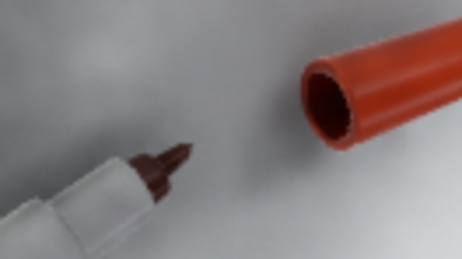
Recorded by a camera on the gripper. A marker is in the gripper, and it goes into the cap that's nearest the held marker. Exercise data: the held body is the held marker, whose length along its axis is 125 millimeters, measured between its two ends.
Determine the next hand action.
Swing the marker's rear end 15° toward the top of the picture and 5° nearer to the camera, pivoting on its leading end. Move the marker 2 mm toward the bottom of the picture. Then guide it straight in.
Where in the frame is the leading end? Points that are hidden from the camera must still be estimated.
(193, 144)
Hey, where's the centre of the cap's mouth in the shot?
(326, 106)
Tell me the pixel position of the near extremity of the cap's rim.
(345, 99)
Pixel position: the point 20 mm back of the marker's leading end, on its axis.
(94, 215)
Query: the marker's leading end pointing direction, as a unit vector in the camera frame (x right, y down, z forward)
[0.74, -0.54, 0.40]
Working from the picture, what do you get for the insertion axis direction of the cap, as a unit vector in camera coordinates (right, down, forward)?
[0.83, -0.29, 0.48]
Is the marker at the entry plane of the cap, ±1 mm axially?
No
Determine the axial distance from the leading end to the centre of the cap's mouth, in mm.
27
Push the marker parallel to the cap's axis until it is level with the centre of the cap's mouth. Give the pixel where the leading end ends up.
(324, 96)
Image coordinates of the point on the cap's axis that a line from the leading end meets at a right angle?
(195, 154)
